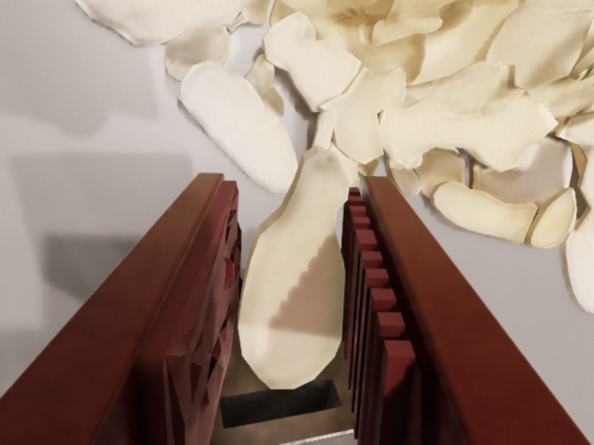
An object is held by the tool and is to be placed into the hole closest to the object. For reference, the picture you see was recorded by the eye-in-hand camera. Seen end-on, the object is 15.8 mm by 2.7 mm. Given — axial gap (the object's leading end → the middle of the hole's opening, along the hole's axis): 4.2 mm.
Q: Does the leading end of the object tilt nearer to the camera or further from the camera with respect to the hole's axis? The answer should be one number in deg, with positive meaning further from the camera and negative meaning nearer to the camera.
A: -18

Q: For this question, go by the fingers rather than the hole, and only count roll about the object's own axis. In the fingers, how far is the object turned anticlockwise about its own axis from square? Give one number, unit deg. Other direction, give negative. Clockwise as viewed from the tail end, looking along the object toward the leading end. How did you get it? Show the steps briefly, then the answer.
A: Across its leading end, its midline runs from (259, 384) to (308, 383)
Square in the fingers, that would run from (258, 380) to (309, 387)
So it's rolled about 14° anticlockwise
Answer: 14

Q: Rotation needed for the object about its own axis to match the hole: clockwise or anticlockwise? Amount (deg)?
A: Anticlockwise, 5°
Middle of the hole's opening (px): (281, 402)
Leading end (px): (284, 384)
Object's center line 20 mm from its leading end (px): (304, 256)
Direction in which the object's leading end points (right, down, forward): [-0.15, 0.96, 0.25]
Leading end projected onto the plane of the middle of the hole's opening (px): (281, 402)
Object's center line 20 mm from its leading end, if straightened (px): (300, 279)
